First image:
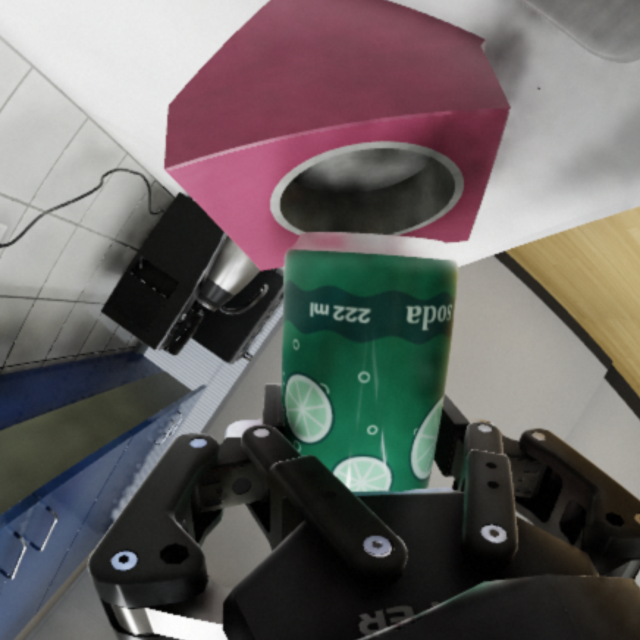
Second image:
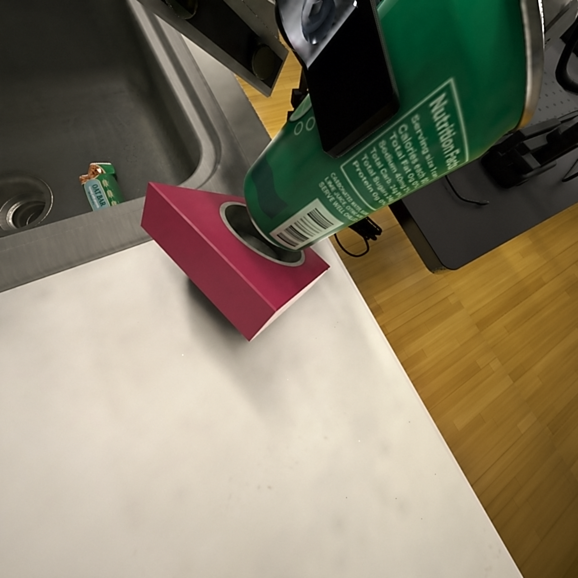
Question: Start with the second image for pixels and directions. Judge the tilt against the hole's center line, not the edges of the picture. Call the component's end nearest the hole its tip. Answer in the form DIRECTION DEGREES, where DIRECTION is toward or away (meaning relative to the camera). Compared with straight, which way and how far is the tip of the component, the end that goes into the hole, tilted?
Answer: away 21
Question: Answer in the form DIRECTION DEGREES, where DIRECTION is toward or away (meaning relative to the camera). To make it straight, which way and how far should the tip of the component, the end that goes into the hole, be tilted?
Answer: toward 21
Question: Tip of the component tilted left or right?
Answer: Left
